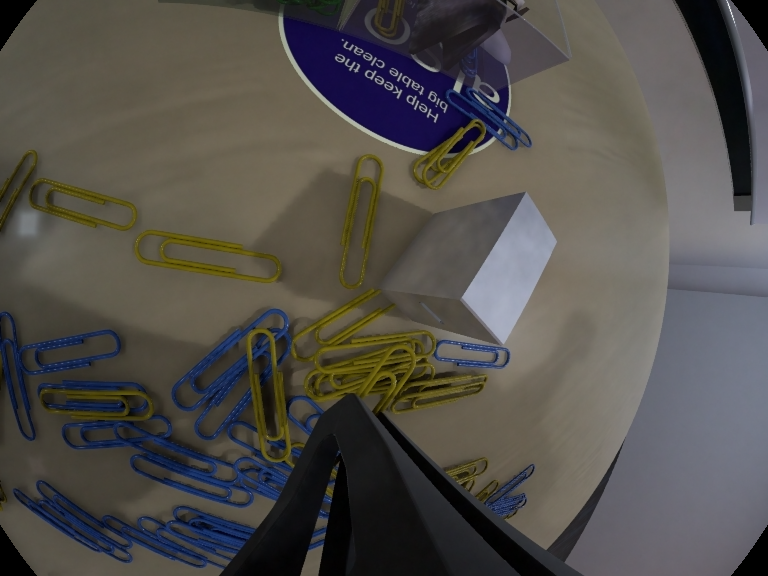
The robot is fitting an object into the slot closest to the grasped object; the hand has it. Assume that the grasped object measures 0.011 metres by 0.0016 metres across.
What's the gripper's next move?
Turn the object 8 deg clockwise, as seen from its tail end. Then guide it straight in.
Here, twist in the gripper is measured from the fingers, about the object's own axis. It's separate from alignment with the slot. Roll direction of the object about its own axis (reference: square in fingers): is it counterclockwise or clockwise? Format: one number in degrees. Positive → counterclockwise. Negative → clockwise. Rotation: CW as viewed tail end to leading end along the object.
8
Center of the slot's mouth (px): (432, 313)
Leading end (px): (410, 347)
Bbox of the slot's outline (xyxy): [419, 301, 444, 324]
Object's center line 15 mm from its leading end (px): (380, 387)
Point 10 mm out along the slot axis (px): (413, 339)
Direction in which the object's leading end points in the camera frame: [0.59, -0.77, 0.25]
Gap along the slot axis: 12.5 mm
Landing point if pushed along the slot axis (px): (433, 314)
